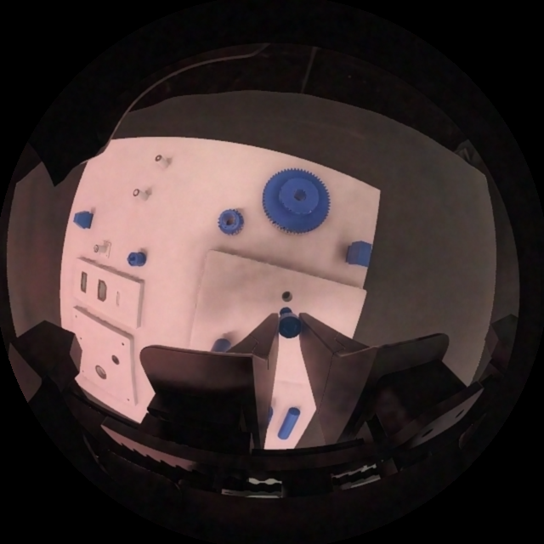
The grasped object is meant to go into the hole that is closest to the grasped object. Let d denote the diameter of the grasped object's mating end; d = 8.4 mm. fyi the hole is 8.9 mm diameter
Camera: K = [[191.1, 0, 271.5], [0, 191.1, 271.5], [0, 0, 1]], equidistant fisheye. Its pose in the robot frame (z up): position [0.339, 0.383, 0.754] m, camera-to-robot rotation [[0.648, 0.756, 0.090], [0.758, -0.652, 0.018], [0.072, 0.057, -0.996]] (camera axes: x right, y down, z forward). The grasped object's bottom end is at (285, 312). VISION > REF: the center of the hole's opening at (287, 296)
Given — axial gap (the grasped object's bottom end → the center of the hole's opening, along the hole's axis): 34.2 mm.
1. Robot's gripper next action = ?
Swing the grasped object's tail end 3 degrees right, pivoting on its leading end. Shift the grasped object 6 mm right and 4 mm up in the image. Then slide it straight in.
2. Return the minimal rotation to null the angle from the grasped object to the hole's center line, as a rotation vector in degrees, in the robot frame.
[-3, 1, 0]
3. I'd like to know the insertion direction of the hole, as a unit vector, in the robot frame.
[0.00, 0.00, -1.00]
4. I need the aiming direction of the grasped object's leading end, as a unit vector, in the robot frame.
[0.02, 0.06, -1.00]
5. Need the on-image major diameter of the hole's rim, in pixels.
11
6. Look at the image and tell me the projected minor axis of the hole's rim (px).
10
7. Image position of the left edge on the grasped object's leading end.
(279, 312)
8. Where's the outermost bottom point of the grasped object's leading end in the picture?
(285, 318)
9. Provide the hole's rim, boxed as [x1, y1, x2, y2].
[281, 291, 292, 301]
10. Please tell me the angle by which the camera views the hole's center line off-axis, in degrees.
14
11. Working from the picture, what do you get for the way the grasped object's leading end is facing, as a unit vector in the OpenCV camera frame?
[-0.01, -0.08, 1.00]
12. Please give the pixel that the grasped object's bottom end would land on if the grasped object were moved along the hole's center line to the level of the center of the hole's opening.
(279, 301)
